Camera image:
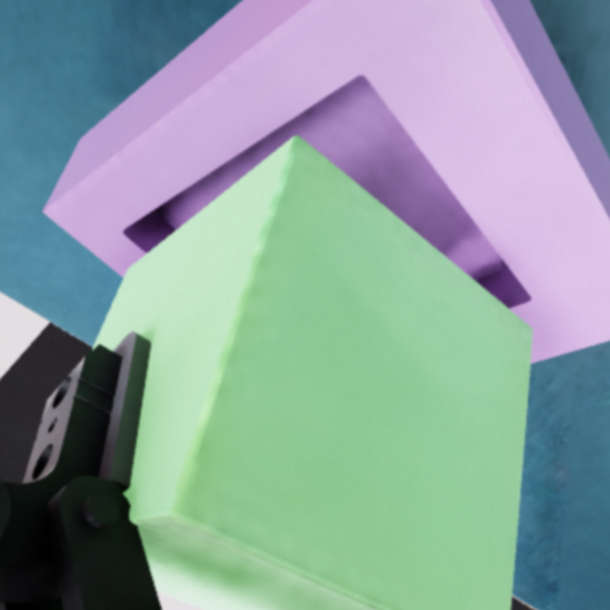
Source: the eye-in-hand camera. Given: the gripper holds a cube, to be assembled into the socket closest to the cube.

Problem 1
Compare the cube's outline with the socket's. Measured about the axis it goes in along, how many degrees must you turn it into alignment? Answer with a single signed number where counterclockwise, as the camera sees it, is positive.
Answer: -10 degrees

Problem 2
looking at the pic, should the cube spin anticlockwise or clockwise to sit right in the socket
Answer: clockwise

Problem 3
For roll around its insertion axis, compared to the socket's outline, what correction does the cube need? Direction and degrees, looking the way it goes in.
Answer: Clockwise 10°

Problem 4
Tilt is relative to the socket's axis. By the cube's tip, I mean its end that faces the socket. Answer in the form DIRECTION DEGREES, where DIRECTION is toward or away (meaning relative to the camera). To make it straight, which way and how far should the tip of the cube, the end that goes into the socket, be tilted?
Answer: away 9

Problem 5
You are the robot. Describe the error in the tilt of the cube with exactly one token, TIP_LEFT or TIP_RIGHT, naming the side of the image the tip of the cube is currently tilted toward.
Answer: TIP_RIGHT

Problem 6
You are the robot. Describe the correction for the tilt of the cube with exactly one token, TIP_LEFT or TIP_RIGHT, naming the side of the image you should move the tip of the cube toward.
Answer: TIP_LEFT

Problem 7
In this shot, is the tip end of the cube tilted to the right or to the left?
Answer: It's tilted to the right.
